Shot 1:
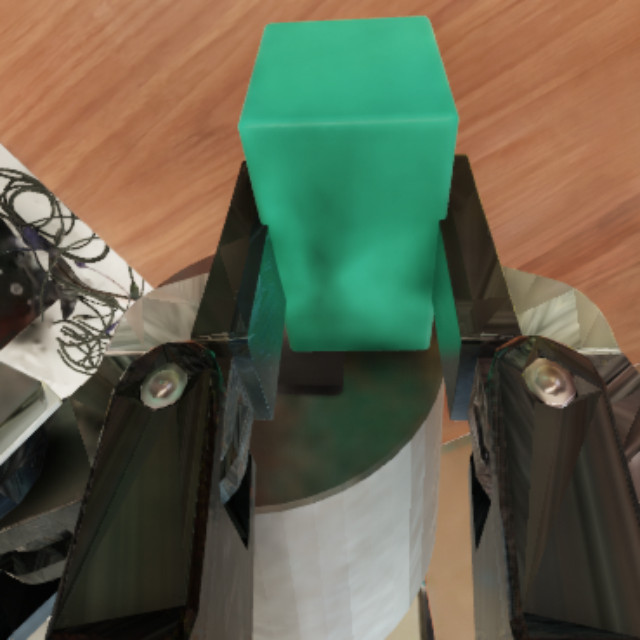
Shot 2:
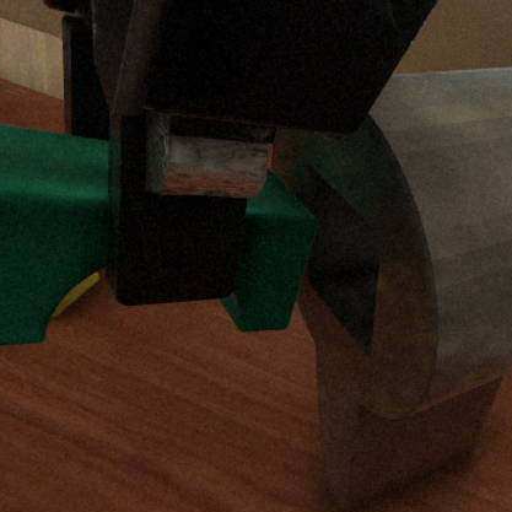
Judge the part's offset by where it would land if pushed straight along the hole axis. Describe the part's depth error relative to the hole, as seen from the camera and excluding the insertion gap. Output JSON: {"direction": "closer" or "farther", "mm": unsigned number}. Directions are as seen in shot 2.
{"direction": "farther", "mm": 19}
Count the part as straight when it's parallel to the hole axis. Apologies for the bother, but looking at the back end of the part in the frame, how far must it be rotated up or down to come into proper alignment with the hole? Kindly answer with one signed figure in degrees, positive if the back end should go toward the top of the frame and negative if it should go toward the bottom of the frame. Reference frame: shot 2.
-13°
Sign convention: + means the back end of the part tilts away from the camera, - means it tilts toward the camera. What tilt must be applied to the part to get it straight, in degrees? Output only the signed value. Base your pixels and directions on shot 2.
+10
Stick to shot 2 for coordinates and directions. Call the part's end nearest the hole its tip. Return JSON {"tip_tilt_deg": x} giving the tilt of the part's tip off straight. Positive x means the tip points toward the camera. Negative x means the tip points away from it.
{"tip_tilt_deg": -10}
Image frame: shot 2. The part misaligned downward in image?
No
